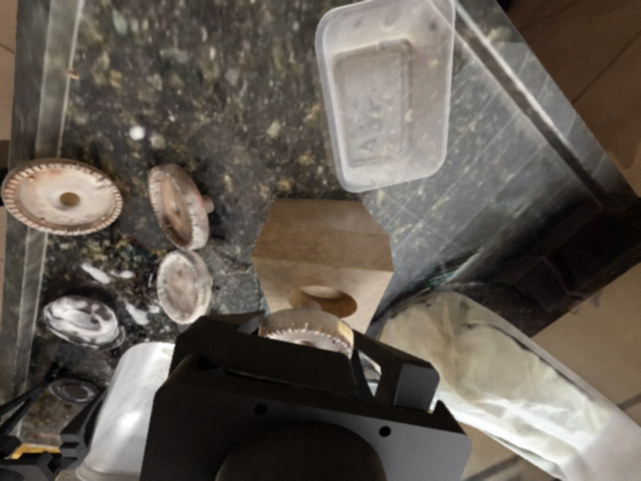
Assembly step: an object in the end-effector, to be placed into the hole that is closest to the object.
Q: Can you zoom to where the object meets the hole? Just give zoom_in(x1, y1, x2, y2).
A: zoom_in(200, 210, 390, 400)
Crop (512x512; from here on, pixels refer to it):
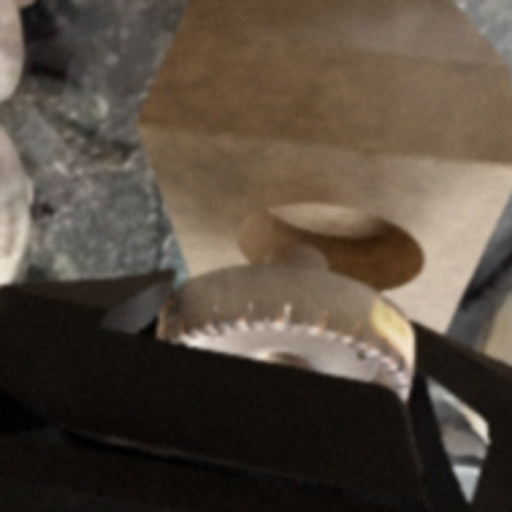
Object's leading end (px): [296, 260]
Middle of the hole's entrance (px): [329, 254]
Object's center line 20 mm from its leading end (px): [288, 321]
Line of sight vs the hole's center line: 64°
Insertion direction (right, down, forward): [0.12, -0.73, 0.68]
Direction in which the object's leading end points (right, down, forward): [0.07, -0.63, 0.77]
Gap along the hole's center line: 5.9 mm
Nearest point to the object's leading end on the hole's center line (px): [327, 271]
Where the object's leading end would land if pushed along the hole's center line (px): [299, 243]

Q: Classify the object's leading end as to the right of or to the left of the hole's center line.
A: Left

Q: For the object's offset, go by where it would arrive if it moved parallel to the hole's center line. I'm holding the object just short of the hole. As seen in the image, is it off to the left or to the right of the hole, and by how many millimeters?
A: To the left, 10.1 mm

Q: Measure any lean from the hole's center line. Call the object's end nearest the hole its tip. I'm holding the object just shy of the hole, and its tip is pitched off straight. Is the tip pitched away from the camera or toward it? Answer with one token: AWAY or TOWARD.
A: AWAY

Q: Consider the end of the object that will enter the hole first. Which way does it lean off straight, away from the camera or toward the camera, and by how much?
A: Away from the camera, 8°

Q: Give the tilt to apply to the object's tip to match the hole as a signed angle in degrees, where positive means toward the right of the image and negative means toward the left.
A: +3°

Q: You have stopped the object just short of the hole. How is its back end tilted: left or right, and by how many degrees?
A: Right, 3°

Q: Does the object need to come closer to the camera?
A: No.

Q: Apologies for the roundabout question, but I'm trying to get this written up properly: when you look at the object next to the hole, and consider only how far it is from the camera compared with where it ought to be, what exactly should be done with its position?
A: Move it farther from the camera
